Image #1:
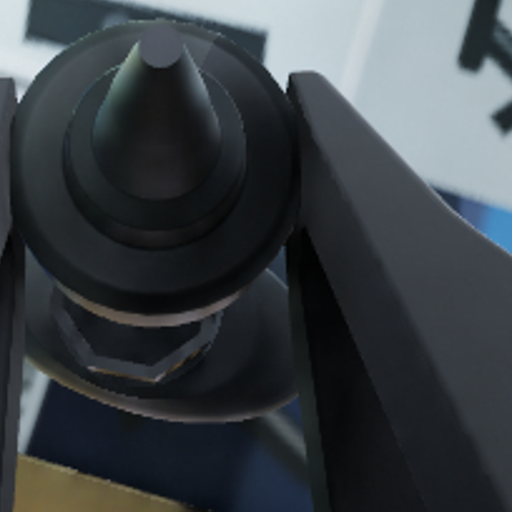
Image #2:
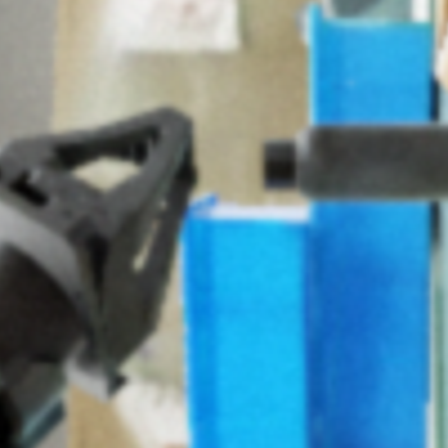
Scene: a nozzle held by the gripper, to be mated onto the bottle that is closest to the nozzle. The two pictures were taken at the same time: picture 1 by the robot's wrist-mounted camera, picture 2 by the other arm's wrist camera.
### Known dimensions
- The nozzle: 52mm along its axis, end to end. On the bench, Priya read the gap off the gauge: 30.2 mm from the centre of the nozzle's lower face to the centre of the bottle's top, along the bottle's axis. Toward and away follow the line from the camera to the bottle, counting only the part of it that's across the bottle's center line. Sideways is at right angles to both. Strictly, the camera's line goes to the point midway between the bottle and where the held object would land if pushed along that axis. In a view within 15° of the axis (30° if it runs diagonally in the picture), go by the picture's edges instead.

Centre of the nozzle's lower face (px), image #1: x=154, y=192
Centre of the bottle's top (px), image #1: x=136, y=290
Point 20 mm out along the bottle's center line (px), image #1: x=133, y=271
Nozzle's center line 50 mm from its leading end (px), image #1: x=160, y=55
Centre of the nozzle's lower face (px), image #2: x=192, y=149
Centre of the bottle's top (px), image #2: x=263, y=164
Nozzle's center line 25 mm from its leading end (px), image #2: x=133, y=149
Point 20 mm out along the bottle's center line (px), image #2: x=216, y=165
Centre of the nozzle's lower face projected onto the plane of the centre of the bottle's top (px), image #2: x=263, y=149
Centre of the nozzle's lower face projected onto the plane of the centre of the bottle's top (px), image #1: x=155, y=236
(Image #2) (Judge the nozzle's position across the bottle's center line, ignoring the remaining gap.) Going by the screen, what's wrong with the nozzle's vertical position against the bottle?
It's high
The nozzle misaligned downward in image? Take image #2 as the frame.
No
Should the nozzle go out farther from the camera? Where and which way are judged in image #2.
No
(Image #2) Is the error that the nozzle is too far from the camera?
Yes
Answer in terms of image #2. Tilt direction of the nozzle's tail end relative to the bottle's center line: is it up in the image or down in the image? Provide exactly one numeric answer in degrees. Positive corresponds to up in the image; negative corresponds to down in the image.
0
